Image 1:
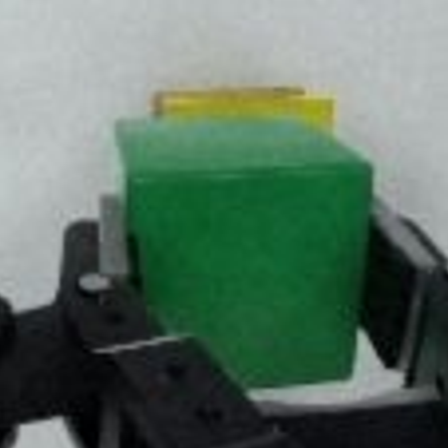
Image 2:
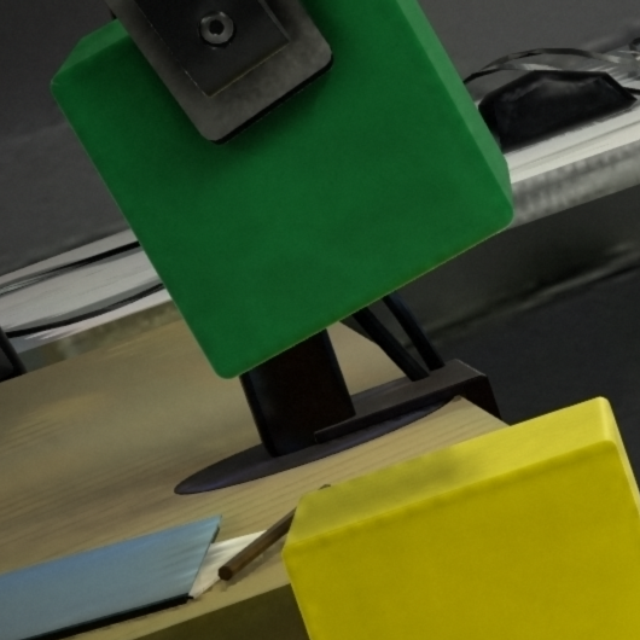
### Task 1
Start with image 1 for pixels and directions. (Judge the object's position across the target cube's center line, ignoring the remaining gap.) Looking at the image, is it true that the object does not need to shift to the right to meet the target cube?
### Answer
No
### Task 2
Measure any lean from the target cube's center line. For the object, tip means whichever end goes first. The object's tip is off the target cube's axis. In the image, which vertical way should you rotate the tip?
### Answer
Down
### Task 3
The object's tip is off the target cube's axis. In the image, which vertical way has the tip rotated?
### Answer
Up
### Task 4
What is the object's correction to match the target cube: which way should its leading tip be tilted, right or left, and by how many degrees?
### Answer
Right, 5 degrees
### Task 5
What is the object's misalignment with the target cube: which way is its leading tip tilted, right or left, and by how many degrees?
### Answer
Left, 5 degrees
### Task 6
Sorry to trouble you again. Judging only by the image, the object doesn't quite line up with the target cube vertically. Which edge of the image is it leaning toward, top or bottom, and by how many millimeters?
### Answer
Bottom, 2.9 mm
